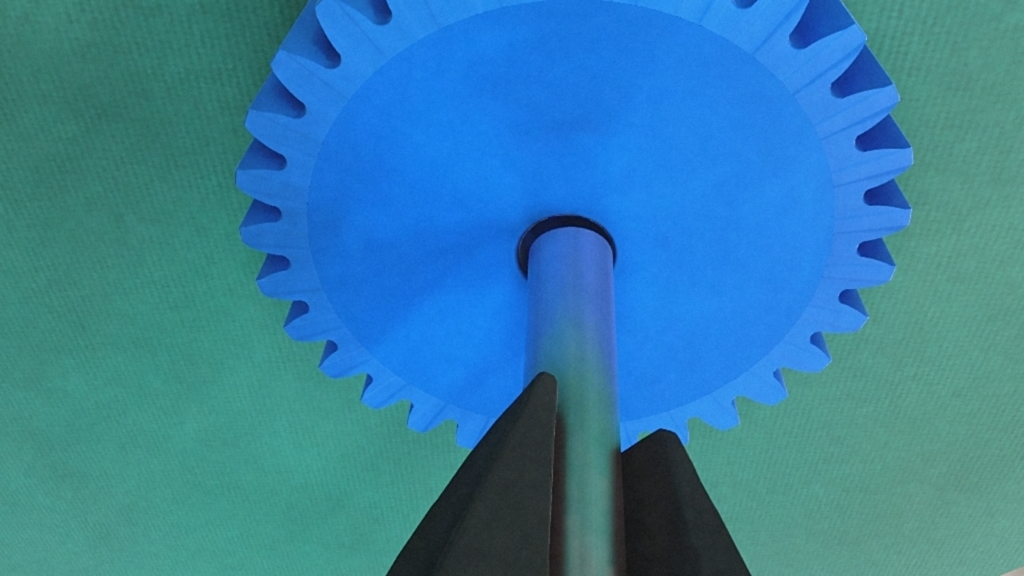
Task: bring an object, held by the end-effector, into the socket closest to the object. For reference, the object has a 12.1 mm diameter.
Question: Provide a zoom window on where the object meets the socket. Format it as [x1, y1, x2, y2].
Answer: [330, 130, 720, 520]
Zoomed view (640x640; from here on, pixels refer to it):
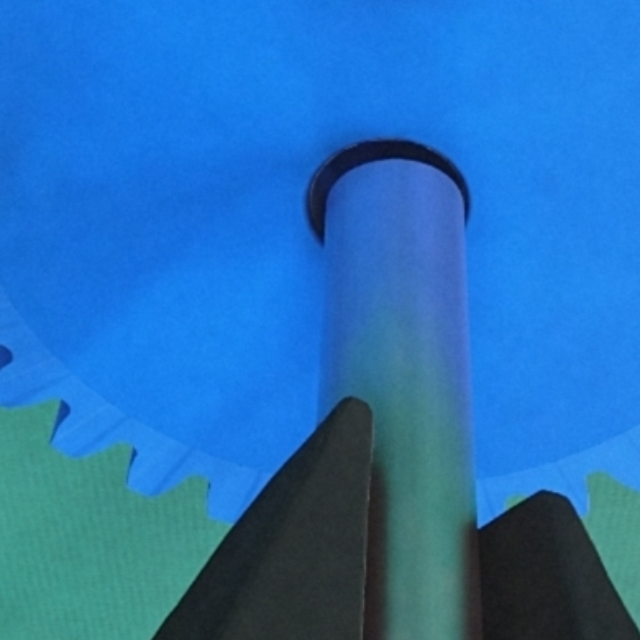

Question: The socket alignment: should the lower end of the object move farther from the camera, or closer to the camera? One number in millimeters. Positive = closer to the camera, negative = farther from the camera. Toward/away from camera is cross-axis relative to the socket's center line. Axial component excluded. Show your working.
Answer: Leading end at (394, 204), socket at (387, 207)
Gap along the axis ≈ 1.9 mm
Pushed straight in, it lands at (394, 191)
Its miss has a component of 15.0 px closer to the camera
Scale that way ≈ 8.87 px/mm
Offset = 15.0 / 8.87 = 1.7 mm
Answer: -1.7

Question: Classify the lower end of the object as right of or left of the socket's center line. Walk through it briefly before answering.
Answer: Leading end at (394, 204), socket at (387, 207)
Gap along the axis ≈ 1.9 mm
Pushed straight in, it lands at (394, 191)
Its miss has a component of 7.4 px right
Scale that way ≈ 11.14 px/mm
Offset = 7.4 / 11.14 = 0.7 mm
Answer: right

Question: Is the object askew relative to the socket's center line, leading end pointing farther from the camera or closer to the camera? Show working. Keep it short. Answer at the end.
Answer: If it were straight, the object would be seen about 37° from end-on
It's seen about 47° from end-on
Its tail end leans 47 - 37 = 10° farther from the camera, so its leading end points closer to the camera
Answer: closer
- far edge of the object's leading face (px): (395, 249)
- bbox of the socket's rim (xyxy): [311, 143, 464, 265]
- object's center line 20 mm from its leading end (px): (394, 389)
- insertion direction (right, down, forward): [0.04, -0.64, 0.77]
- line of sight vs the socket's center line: 37 degrees
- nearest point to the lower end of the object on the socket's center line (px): (387, 219)
